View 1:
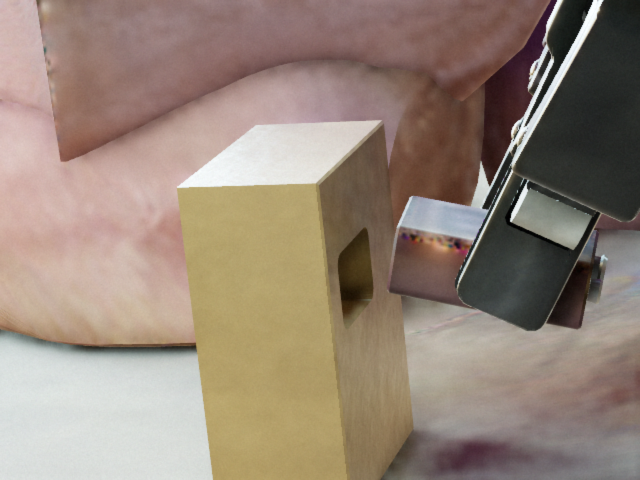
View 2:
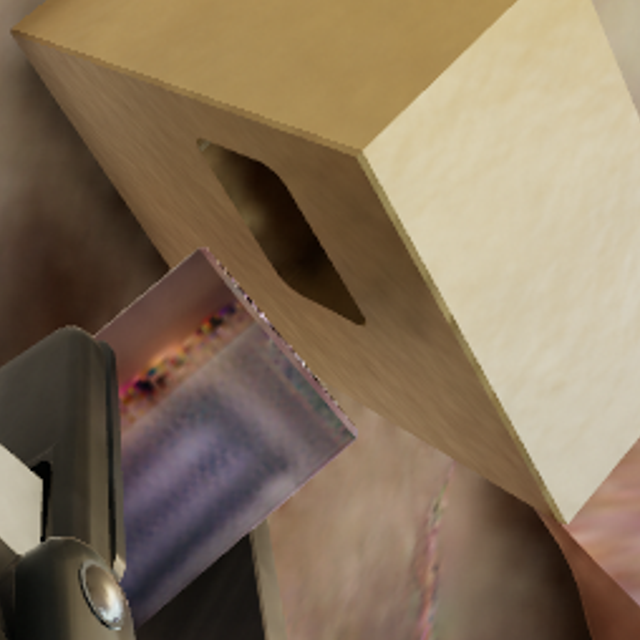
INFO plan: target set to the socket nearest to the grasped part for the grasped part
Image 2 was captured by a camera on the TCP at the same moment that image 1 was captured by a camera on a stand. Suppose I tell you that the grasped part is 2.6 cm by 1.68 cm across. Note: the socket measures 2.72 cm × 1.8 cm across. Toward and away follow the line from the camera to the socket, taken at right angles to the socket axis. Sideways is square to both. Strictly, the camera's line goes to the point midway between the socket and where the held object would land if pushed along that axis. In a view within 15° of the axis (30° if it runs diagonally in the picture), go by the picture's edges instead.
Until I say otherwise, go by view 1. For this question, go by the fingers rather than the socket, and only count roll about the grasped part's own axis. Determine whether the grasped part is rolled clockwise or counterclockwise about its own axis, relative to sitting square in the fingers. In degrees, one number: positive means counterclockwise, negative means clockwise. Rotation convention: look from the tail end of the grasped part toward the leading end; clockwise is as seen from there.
-4
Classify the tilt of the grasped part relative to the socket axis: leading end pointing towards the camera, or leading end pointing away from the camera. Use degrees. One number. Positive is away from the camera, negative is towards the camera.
-10
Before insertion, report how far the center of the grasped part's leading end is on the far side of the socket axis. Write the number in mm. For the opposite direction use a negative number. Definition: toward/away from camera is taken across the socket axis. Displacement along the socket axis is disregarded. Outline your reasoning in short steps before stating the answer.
View 1: leading end at (398, 243), socket at (356, 277)
View 2: leading end at (281, 338), socket at (280, 232)
Let g be the gap along the axis, d the offset away from view 1's camera, and s the offset downward in view 1
s ≈ -7.8 mm
In view 1 it looks 10.0 mm out along the axis: 0.96 g + 0.27 d = 10.0
In view 2 it looks 8.9 mm across the axis (down is positive): 0.59 d - 0.8 s = 8.9
Solving: g = 9.1 mm, d = 4.5 mm
Answer: +4.5
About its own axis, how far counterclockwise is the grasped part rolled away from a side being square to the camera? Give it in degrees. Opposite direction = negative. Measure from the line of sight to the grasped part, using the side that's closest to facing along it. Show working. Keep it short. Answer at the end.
Across its leading end, its midline runs from (393, 276) to (403, 209)
Square to the camera, that would run from (391, 278) to (405, 207)
So it's rolled about 21° counterclockwise
Answer: +21
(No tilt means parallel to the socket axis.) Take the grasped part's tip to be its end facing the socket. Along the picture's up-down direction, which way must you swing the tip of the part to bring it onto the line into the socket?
Downward
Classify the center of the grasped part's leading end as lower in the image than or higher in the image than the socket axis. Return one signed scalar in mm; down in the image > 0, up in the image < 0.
-7.8
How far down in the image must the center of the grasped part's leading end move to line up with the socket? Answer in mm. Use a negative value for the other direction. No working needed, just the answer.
+7.8
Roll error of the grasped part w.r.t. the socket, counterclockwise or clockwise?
counterclockwise
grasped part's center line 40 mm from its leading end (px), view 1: (568, 275)
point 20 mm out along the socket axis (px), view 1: (440, 276)
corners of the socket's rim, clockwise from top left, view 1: (367, 223), (374, 296), (344, 333), (336, 257)
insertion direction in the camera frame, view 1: [-0.96, 0.02, 0.29]
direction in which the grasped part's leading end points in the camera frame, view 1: [-0.97, -0.19, 0.12]
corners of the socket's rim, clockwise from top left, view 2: (188, 133), (275, 167), (373, 333), (285, 286)
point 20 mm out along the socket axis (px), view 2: (161, 347)
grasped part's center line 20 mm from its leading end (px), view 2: (149, 451)
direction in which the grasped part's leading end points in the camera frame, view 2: [0.77, -0.64, 0.08]
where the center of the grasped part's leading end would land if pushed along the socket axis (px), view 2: (334, 285)
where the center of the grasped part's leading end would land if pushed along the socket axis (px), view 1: (360, 244)
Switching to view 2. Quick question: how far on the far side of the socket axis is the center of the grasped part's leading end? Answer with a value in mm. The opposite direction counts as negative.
-0.7
